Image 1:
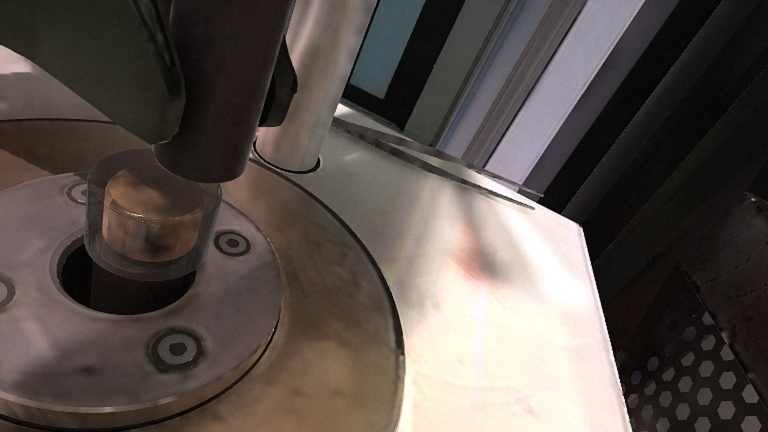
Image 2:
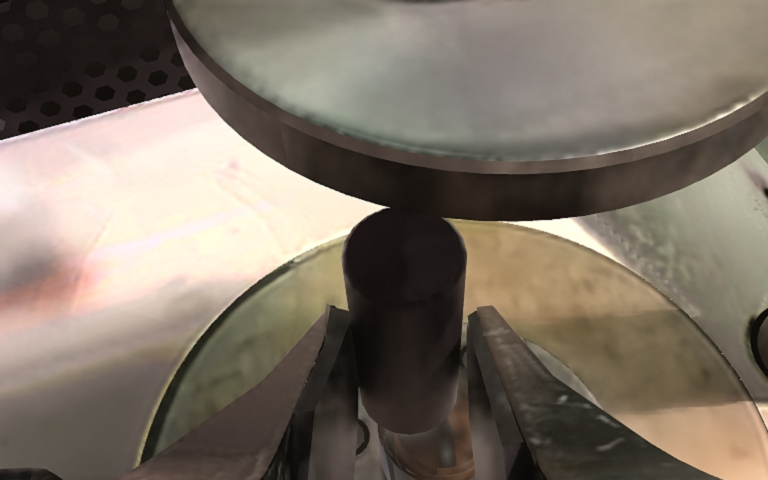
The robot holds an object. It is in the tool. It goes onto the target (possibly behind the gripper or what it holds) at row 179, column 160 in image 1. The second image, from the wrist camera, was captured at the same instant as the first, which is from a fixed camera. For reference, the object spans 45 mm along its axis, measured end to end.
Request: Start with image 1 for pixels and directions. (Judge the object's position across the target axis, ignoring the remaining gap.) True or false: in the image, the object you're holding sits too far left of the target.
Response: False
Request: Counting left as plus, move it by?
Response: 6.6 mm
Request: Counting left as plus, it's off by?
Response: -6.6 mm
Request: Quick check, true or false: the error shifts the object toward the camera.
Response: False
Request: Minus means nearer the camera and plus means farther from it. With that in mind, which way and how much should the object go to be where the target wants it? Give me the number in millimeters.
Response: -1.8 mm
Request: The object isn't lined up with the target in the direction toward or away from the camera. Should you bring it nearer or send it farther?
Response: Nearer
